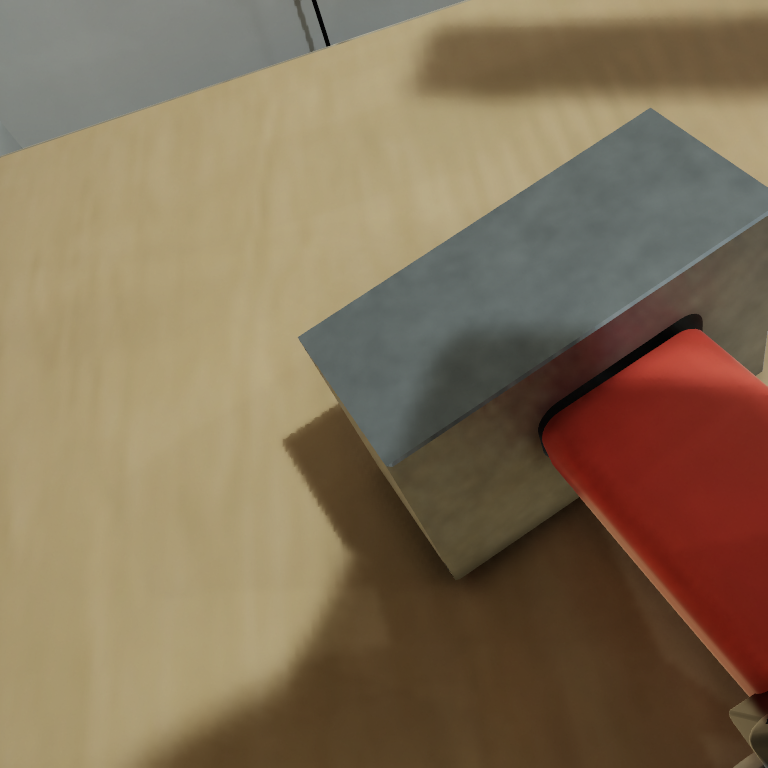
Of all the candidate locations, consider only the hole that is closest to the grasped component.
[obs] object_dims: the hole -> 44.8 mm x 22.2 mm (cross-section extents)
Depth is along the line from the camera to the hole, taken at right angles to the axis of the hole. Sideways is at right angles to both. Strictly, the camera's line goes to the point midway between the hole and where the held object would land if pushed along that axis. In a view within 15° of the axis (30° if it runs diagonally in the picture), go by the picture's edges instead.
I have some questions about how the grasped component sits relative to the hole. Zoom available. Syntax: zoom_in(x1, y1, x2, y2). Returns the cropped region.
zoom_in(408, 300, 768, 660)
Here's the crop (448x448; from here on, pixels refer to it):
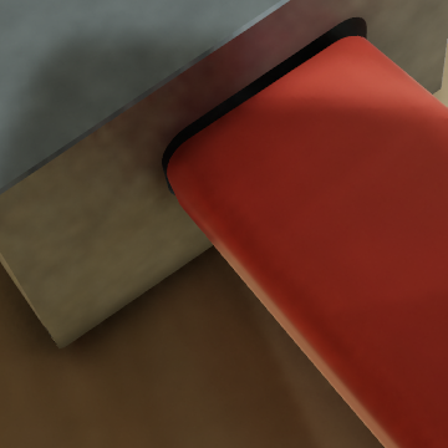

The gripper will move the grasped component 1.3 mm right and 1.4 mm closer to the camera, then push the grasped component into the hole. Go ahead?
Not yet. Swing the grasped component's rear end 8.6° farther from the camera, pivoting on its leading end. Roll it 2.6° clockwise, as seen from its rear end. Then make that move, and guide it straight in.

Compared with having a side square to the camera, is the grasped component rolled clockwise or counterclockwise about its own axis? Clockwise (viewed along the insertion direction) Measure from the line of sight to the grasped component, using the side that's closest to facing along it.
Clockwise

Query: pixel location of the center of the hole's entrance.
(266, 109)

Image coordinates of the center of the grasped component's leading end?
(271, 124)

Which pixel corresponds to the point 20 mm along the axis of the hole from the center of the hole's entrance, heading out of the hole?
(342, 185)

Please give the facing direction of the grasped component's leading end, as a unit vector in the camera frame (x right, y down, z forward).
[-0.40, -0.58, 0.71]

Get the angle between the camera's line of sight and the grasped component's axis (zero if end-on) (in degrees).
55.7°

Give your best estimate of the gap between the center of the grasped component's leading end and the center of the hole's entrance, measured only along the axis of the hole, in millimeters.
2.2 mm

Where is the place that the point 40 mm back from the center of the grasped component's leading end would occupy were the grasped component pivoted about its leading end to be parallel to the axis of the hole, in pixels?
(434, 289)

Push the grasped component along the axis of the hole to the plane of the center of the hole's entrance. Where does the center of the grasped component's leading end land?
(263, 116)
